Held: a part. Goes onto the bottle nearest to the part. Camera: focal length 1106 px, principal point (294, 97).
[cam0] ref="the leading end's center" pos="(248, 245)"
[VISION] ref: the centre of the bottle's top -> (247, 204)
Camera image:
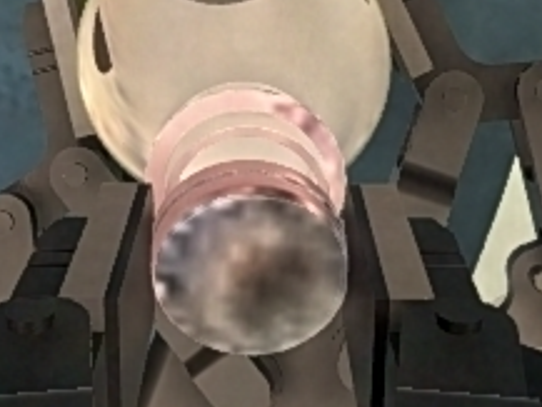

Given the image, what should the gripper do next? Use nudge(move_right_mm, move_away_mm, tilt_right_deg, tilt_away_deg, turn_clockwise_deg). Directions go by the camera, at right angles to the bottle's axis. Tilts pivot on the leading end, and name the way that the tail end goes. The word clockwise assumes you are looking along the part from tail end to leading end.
nudge(-0.3, -3.9, 0, -5, 0)

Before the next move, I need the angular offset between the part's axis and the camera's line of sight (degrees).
31.9

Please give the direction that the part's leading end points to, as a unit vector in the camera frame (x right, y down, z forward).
[-0.03, -0.41, 0.91]

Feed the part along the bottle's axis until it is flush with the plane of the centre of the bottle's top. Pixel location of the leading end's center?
(248, 228)

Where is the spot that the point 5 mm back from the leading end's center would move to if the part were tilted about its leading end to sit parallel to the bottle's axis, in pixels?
(247, 261)
